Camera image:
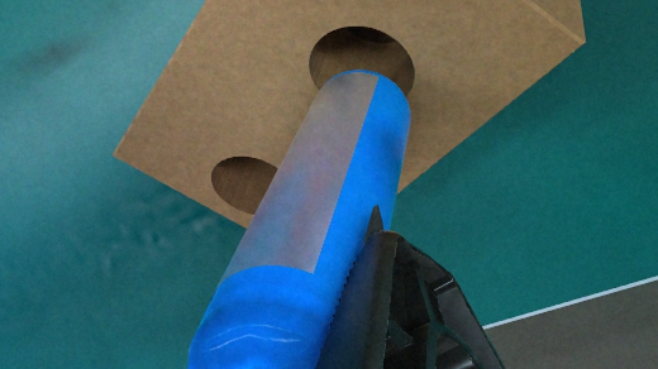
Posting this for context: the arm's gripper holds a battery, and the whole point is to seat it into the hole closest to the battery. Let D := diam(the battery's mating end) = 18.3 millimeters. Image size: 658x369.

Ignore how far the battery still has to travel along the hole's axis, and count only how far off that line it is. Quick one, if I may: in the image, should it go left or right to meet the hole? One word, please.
left

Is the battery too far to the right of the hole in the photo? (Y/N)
Y

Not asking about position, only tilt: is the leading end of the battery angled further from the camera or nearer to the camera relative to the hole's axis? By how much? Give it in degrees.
15° further

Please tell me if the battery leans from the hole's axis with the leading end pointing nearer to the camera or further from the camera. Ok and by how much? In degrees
15° further

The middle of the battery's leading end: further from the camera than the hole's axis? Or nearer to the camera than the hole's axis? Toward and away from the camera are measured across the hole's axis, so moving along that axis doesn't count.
Further

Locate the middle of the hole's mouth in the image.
(361, 71)

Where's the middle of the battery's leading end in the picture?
(362, 113)

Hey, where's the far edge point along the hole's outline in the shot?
(351, 110)

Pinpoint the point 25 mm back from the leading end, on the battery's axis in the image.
(338, 182)

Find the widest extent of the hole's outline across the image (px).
107

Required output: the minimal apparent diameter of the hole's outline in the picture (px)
84

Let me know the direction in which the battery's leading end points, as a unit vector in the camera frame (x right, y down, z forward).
[0.18, -0.47, 0.86]

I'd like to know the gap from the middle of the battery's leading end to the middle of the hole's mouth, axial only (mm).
4.9

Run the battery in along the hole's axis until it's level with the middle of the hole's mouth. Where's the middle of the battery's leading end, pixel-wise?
(366, 96)
